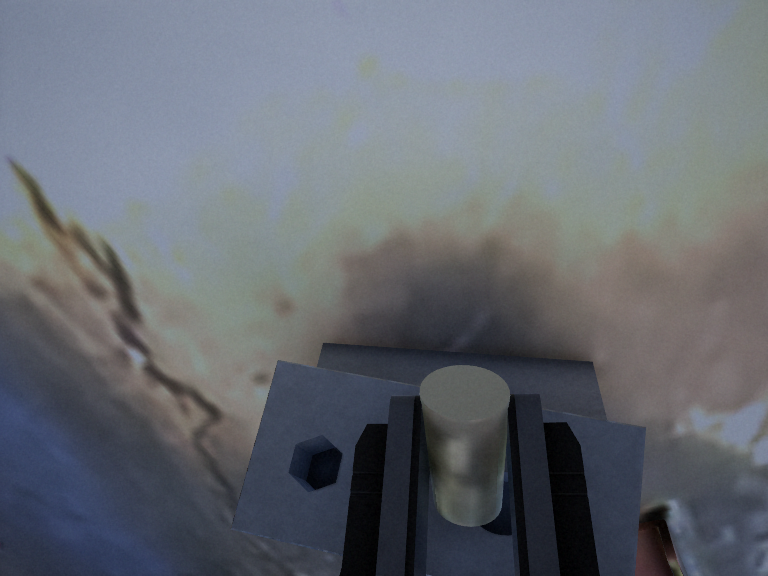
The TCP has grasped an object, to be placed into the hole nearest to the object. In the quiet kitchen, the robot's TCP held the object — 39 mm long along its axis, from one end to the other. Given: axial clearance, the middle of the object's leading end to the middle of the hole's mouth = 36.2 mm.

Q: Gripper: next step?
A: Swing the object's tail end 28° down in the image, pivoting on its leading end. Move the object 10 mm right and 2 mm up in the image. Then guide it straight in.
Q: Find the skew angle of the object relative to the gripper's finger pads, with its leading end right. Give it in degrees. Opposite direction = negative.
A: -2
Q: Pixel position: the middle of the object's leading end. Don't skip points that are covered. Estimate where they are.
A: [467, 501]
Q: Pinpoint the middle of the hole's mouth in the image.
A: [503, 503]
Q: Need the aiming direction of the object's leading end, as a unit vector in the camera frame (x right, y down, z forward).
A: [0.09, 0.77, 0.63]
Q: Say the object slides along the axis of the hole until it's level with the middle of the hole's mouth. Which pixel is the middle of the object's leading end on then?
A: [468, 512]
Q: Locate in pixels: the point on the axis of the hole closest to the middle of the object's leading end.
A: [509, 490]
